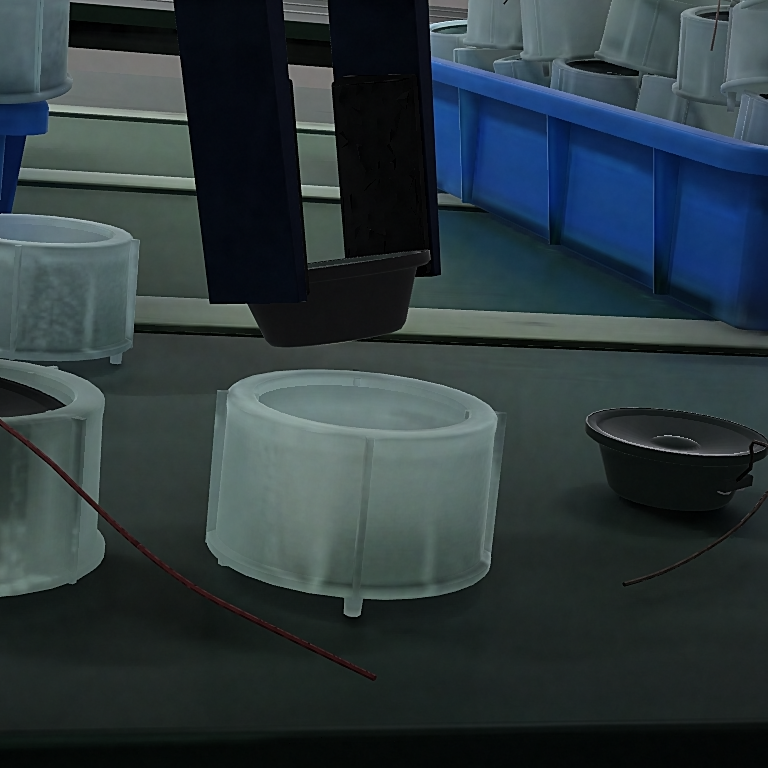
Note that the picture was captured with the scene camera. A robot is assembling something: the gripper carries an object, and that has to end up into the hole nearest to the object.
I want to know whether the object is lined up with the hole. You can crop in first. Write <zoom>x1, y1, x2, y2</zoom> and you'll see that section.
<zoom>100, 170, 550, 620</zoom>
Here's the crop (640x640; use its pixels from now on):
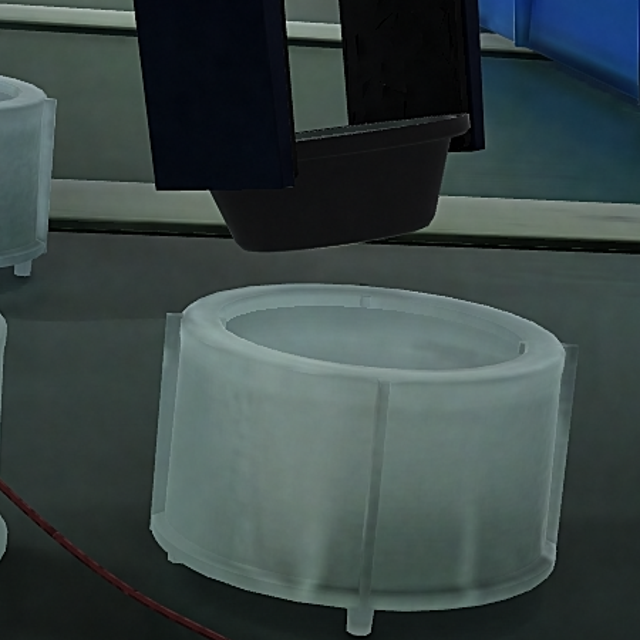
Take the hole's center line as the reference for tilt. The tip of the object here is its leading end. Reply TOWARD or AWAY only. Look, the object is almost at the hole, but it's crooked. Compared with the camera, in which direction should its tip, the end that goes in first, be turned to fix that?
AWAY
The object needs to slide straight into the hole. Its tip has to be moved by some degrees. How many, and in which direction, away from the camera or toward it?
8 degrees, away from the camera.
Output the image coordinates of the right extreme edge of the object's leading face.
[431, 231]
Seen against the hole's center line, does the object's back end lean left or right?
left
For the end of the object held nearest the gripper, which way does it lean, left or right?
left
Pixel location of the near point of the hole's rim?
[371, 366]
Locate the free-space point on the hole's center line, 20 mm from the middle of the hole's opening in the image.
[385, 208]
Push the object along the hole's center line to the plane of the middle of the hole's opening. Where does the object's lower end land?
[334, 277]
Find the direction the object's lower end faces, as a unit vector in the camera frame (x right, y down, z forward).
[0.13, 0.99, 0.10]
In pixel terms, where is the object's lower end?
[337, 243]
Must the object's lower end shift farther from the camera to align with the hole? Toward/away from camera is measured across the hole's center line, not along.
no
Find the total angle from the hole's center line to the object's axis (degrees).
15°
